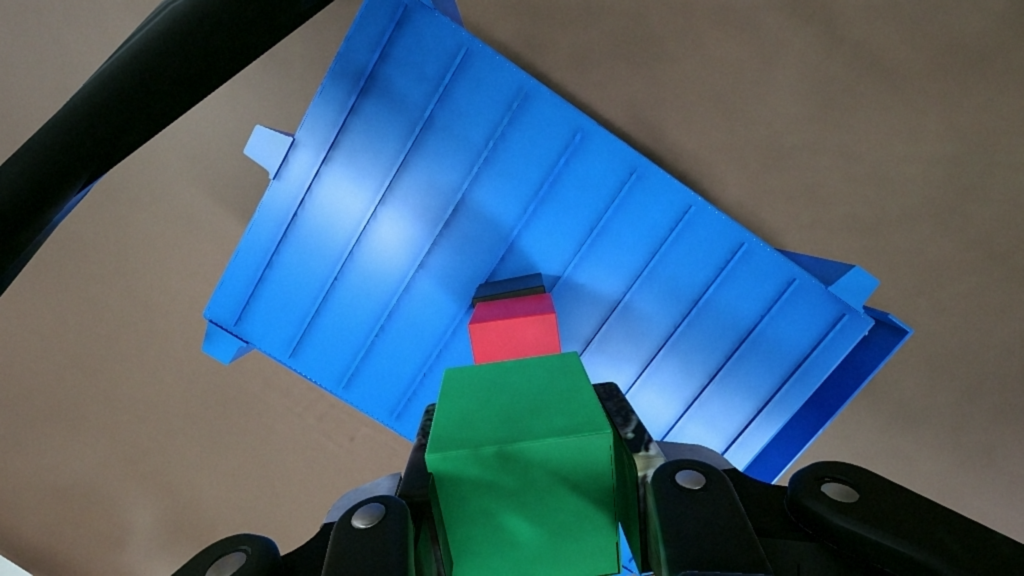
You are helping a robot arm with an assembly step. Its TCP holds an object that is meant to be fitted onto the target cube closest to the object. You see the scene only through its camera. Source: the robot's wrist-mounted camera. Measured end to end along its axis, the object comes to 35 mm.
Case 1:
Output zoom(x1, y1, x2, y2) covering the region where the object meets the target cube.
zoom(330, 120, 750, 540)
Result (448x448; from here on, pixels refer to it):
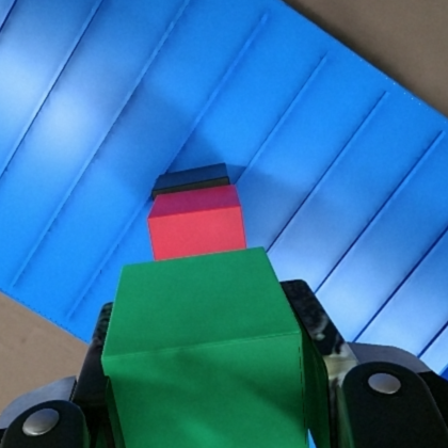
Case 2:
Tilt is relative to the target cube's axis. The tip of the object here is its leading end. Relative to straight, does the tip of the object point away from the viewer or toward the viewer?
toward
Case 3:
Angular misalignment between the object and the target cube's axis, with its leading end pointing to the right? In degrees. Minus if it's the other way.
-4
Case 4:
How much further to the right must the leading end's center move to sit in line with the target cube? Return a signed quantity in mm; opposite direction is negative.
-1
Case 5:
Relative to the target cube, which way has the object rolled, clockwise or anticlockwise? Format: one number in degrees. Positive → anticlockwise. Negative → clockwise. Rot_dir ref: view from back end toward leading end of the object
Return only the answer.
-1
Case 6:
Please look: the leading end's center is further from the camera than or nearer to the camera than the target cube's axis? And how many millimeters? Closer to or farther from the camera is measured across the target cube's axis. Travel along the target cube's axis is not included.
nearer, 5 mm
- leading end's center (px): (201, 316)
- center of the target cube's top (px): (200, 256)
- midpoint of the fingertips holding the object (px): (201, 321)
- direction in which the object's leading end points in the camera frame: [-0.05, -0.28, 0.96]
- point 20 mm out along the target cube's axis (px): (199, 278)
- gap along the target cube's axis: 55 mm
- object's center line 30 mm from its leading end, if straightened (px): (199, 395)
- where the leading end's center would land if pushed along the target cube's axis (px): (203, 242)
